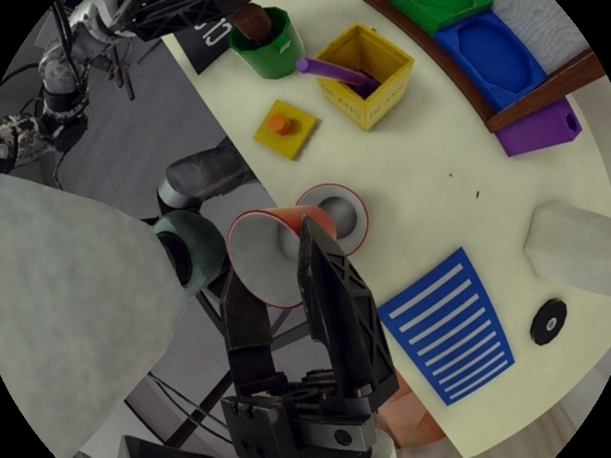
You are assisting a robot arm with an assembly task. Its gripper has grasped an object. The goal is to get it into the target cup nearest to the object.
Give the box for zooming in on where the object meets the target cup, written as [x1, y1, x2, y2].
[220, 140, 400, 320]
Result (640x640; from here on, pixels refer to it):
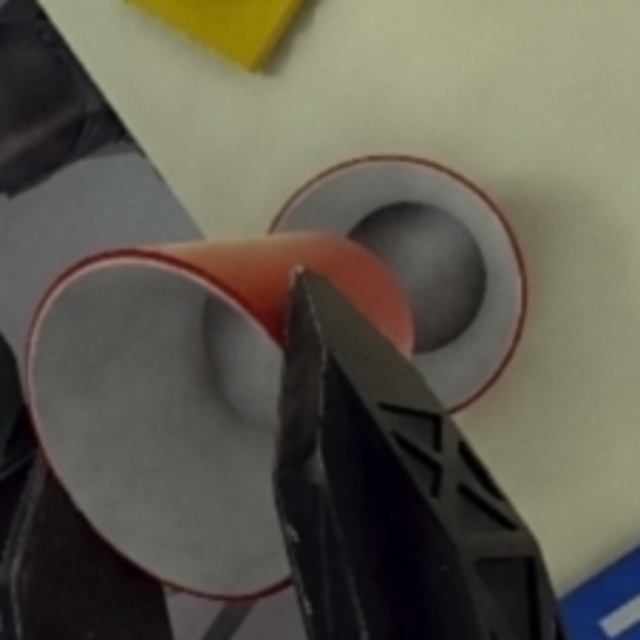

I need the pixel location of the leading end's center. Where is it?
(324, 323)

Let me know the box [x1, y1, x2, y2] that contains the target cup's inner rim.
[262, 164, 517, 420]

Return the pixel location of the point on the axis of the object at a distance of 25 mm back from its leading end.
(254, 373)

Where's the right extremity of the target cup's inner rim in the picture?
(519, 298)

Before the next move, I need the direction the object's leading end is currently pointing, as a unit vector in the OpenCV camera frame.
[0.47, -0.31, 0.83]

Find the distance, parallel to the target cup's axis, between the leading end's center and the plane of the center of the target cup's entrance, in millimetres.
Unclear from nearly end-on: roughly 0 to 17 mm. A side view would help.

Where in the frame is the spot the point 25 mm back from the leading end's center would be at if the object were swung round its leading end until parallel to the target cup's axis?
(289, 345)

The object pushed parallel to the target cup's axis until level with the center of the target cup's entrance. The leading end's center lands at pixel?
(335, 317)

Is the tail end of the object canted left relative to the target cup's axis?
Yes

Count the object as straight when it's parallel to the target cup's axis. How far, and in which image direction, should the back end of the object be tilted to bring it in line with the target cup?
14° to the right

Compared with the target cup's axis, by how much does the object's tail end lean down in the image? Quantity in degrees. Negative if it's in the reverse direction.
12

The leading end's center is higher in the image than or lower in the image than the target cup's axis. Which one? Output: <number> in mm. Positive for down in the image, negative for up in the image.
5

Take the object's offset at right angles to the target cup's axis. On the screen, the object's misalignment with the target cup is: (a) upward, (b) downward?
(b) downward

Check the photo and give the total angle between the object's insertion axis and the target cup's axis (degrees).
19 deg
